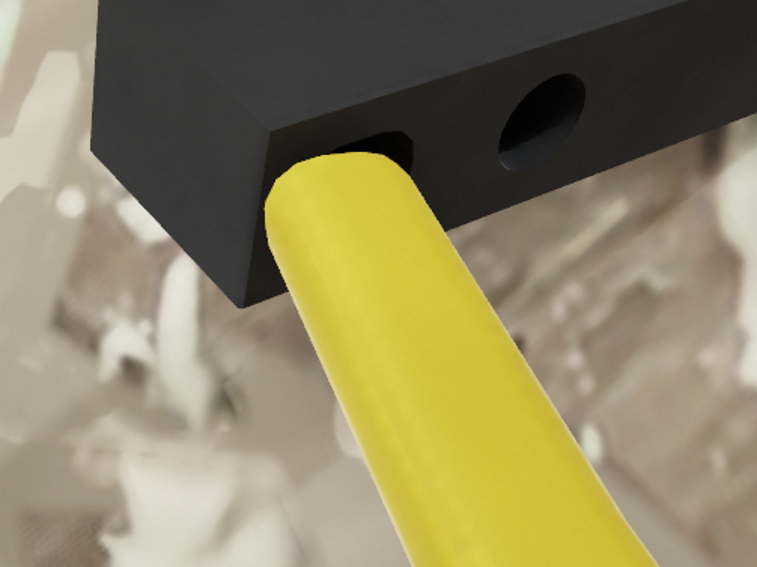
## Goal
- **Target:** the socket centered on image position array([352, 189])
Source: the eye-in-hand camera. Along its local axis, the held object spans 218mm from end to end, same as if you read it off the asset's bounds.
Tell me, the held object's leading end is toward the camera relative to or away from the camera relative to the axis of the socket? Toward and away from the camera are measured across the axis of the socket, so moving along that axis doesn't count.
Toward
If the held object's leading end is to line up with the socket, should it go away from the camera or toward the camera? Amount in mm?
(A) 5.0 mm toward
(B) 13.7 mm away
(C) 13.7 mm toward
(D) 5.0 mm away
B
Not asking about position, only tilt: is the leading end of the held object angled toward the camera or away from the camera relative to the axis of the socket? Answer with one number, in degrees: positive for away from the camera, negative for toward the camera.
12
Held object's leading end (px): [332, 197]
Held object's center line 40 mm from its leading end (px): [490, 499]
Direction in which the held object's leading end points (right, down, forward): [-0.37, -0.74, 0.57]
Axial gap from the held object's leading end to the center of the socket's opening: 8.2 mm
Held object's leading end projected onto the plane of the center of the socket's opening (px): [283, 149]
